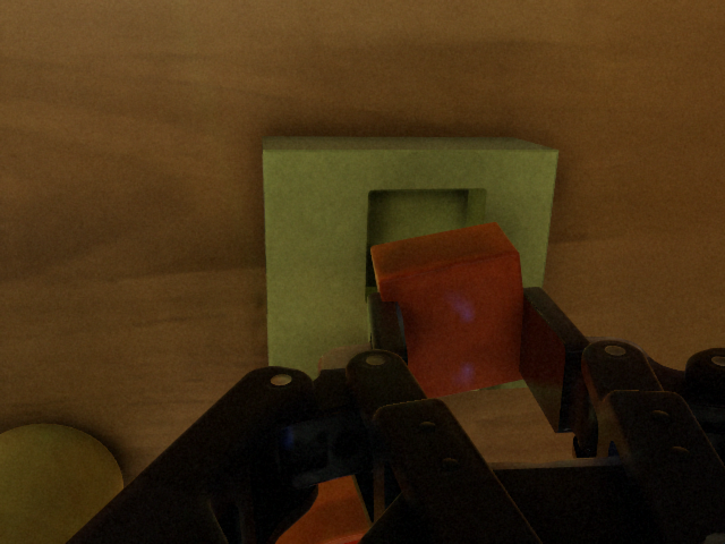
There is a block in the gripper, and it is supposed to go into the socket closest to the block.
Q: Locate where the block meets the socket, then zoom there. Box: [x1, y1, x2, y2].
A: [290, 160, 560, 430]
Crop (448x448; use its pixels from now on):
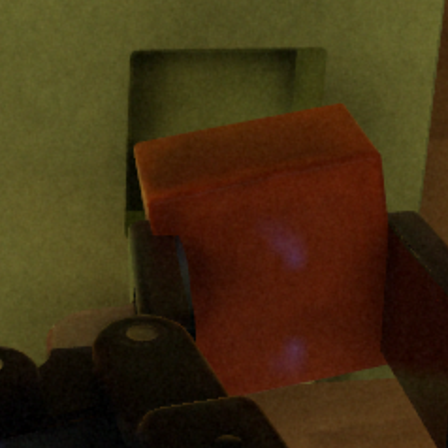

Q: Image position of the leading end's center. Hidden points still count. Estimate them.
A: (251, 216)

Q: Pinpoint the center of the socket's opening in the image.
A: (224, 145)

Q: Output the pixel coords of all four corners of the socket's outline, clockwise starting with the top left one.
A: (129, 49), (327, 47), (311, 233), (124, 241)

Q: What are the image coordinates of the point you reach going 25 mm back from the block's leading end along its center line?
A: (277, 276)

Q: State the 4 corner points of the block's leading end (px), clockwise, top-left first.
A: (130, 141), (343, 100), (365, 287), (166, 324)

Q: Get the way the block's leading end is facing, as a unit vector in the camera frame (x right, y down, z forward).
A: [-0.04, -0.35, 0.94]

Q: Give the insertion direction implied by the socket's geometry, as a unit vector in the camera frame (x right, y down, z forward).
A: [-0.16, -0.31, 0.94]

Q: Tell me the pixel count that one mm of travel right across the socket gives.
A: 5.1

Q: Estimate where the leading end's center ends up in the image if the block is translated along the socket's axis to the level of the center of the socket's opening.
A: (227, 188)

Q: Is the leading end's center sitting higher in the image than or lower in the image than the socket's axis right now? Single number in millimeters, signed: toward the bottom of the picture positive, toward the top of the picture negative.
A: 9

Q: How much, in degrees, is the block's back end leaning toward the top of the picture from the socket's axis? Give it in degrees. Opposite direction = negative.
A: -2

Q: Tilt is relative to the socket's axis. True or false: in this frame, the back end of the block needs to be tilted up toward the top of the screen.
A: True

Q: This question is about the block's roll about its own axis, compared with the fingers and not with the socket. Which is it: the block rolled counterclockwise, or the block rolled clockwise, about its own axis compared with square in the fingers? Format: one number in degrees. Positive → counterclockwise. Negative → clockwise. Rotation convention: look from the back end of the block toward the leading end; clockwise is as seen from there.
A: 9

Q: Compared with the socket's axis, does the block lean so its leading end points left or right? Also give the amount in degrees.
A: Right, 7 degrees

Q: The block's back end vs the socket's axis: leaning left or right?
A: Left

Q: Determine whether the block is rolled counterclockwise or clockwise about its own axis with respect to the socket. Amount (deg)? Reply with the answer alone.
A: Counterclockwise, 12 degrees
